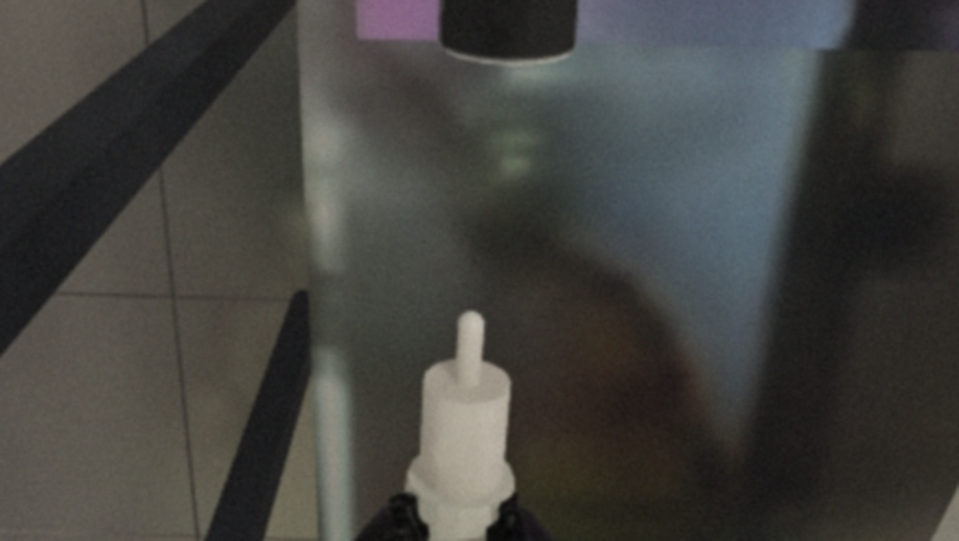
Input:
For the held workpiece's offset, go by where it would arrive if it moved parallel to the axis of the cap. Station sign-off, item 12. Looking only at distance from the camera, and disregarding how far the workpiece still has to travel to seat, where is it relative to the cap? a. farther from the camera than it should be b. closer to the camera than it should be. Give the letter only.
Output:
b
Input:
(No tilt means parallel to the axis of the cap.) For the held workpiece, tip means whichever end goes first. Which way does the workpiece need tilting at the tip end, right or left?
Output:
Left
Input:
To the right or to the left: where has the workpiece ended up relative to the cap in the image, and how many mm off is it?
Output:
To the left, 2.0 mm
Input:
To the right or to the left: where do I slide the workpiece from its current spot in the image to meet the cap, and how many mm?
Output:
To the right, 2.0 mm
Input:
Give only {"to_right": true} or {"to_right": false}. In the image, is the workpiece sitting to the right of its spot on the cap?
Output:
{"to_right": false}
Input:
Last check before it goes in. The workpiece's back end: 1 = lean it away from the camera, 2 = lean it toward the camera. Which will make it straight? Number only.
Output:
1
